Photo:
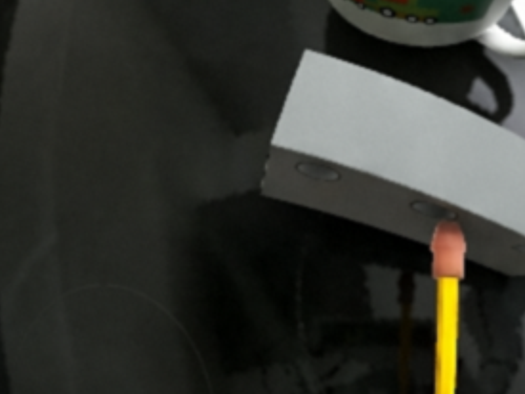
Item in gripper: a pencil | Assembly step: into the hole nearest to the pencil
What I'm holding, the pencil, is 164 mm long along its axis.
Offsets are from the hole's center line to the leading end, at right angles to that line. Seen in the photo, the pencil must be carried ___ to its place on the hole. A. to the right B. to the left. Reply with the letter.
B
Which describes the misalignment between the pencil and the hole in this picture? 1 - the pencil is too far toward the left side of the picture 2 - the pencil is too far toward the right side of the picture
2
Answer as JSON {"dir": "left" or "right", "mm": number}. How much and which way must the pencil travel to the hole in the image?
{"dir": "left", "mm": 6.4}
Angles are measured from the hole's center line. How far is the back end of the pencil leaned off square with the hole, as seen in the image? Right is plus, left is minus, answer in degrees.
12°
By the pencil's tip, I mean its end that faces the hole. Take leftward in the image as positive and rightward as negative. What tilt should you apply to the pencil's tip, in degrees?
-12°
